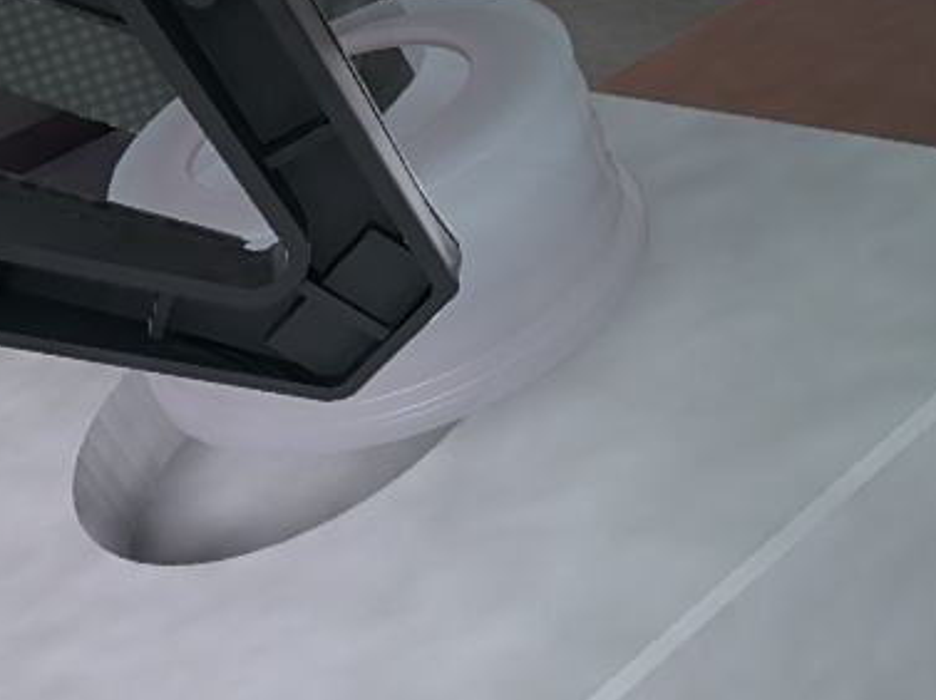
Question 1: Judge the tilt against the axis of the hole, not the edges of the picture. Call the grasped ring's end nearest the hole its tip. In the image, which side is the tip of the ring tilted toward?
Left
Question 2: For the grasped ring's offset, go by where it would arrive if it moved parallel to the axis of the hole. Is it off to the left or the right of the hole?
right
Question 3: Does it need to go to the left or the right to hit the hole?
left
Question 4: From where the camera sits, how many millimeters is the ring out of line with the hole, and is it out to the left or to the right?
11.7 mm, to the right
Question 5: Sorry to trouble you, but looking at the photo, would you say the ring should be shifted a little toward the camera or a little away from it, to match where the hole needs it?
away
